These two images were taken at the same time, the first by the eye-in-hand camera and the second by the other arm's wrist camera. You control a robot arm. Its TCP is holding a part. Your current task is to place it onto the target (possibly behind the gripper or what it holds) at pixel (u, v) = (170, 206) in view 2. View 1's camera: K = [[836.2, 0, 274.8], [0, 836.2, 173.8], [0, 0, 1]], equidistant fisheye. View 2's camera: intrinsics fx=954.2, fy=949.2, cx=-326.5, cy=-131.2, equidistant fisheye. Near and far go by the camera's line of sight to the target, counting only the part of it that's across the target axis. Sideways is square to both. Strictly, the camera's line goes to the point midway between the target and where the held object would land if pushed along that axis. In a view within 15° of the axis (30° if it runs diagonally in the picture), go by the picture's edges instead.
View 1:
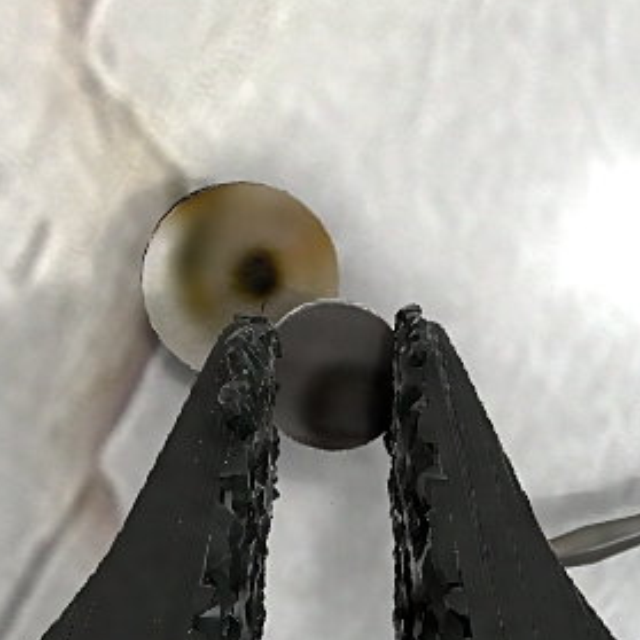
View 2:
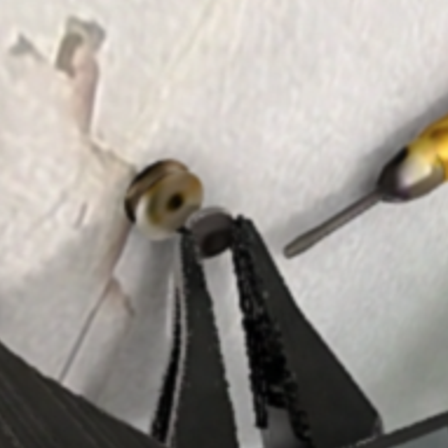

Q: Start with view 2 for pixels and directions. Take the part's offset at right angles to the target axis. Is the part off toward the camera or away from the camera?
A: away from the camera
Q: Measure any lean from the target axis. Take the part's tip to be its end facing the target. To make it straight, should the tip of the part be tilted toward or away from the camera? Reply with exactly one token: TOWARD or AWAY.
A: TOWARD
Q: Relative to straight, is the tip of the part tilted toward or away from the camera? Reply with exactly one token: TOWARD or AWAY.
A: AWAY
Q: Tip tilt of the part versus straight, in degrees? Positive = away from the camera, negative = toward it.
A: +8°
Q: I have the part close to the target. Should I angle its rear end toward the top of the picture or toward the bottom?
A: Top
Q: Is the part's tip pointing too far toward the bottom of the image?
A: No
